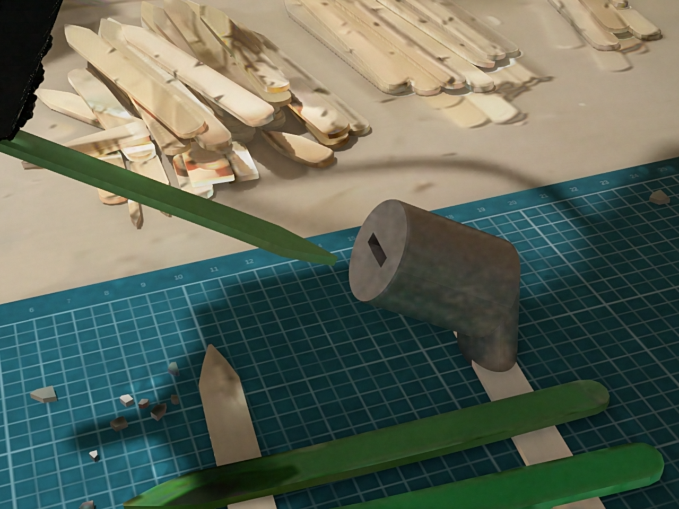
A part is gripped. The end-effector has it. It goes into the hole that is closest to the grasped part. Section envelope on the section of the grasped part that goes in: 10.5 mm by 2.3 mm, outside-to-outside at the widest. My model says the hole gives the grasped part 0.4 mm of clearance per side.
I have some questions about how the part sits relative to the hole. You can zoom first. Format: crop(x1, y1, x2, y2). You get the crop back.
crop(180, 160, 420, 400)
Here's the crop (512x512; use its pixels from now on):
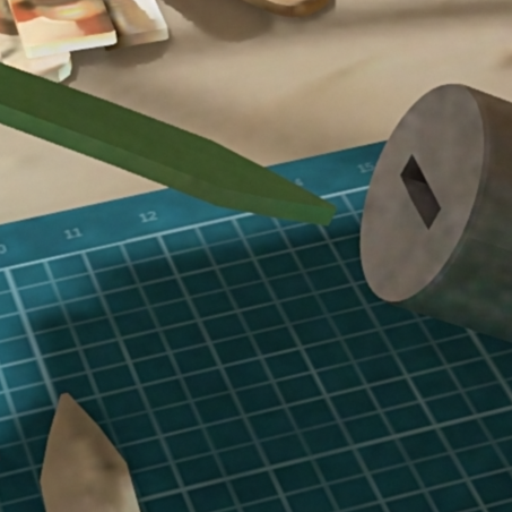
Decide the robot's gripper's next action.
Move the part 5 mm toward the top of the picture and 6 mm toward the viewer. Then push it straight in.
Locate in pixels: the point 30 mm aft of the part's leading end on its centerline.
(78, 122)
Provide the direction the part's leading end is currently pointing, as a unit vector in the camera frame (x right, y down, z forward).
[0.85, 0.31, 0.42]
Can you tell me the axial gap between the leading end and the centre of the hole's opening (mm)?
6 mm
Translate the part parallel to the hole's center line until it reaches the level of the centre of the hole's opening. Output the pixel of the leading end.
(377, 231)
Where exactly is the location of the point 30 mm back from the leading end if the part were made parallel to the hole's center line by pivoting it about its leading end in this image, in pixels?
(76, 131)
